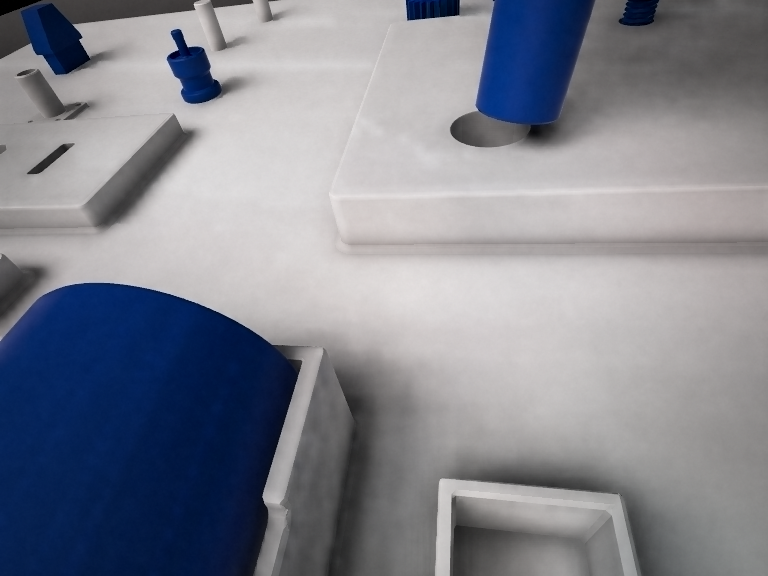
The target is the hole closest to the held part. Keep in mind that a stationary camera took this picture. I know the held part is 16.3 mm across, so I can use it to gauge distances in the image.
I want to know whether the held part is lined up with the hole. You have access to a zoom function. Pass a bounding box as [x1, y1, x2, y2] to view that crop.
[370, 0, 670, 300]
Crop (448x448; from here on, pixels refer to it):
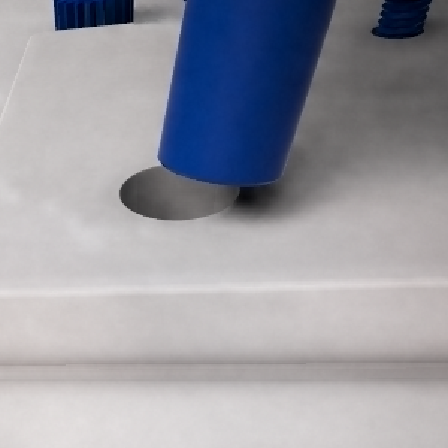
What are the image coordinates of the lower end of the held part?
(218, 167)
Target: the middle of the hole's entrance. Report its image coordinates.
(178, 189)
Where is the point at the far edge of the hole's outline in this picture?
(181, 162)
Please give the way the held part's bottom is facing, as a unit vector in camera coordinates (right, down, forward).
[-0.06, 0.78, 0.62]
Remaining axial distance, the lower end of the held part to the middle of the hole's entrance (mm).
6 mm
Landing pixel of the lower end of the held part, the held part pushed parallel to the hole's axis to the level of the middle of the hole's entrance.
(214, 207)
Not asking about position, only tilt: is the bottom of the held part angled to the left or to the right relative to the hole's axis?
Left
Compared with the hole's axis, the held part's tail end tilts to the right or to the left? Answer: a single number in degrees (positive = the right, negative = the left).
+8
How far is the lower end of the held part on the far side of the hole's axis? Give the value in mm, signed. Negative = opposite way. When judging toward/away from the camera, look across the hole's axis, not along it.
-5
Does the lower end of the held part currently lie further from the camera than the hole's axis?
No
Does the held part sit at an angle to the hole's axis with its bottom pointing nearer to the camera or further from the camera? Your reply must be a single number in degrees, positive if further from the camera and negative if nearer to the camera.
-11
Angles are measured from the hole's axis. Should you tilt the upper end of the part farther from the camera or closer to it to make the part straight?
closer
